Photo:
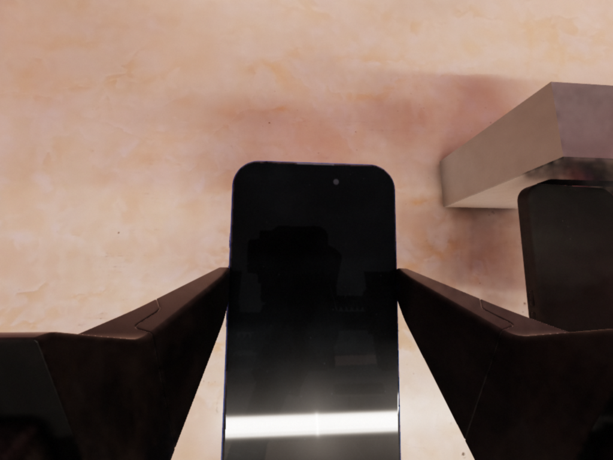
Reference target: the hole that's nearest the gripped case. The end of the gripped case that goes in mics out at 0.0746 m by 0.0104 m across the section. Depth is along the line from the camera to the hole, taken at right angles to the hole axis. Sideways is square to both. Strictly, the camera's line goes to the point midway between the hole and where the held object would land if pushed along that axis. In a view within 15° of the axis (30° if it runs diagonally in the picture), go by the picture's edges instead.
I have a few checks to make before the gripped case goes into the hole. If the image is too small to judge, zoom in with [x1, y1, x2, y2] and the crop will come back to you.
[383, 150, 613, 380]
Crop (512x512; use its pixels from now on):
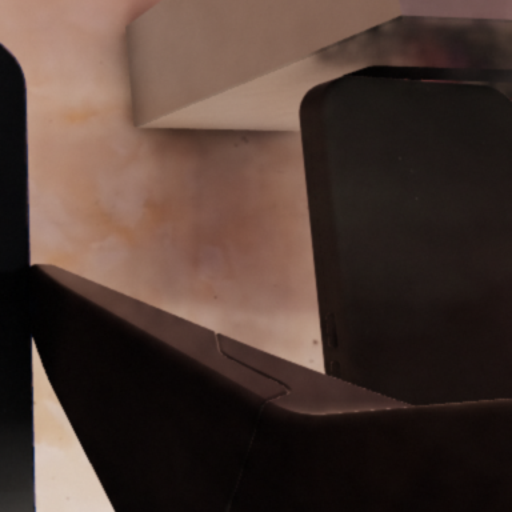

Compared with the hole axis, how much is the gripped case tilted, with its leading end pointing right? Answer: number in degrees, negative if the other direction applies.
1

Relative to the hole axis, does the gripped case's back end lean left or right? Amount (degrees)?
Left, 1°

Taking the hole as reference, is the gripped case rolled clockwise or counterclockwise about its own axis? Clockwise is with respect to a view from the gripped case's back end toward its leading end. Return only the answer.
Clockwise

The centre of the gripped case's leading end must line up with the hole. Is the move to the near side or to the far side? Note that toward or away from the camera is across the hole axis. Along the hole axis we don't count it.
Far side

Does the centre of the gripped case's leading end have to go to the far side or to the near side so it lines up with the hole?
Far side
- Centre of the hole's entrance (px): [454, 74]
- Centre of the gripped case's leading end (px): [405, 83]
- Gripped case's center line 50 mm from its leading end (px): [424, 229]
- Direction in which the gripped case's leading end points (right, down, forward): [0.03, -0.99, 0.15]
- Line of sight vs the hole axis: 77°
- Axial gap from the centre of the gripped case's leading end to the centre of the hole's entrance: 5.0 mm
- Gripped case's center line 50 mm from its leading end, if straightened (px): [428, 229]
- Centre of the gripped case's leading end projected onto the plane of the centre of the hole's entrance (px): [402, 69]
